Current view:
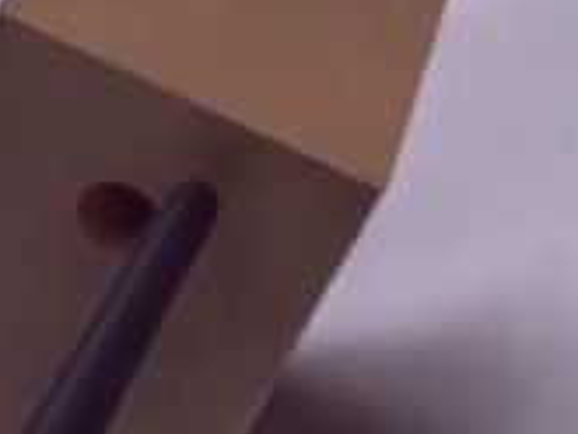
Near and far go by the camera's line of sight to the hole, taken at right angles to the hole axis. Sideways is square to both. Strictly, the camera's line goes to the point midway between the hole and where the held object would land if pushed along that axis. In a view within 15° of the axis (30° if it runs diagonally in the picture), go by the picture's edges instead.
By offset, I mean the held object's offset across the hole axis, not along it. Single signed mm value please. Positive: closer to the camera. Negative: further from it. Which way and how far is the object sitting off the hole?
7.2
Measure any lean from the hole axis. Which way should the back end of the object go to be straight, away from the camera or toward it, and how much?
Toward the camera, 5 degrees.
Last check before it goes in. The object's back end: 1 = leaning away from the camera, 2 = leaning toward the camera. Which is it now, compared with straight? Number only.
1
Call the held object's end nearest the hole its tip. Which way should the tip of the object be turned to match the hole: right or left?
Left
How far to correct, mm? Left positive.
4.9 mm
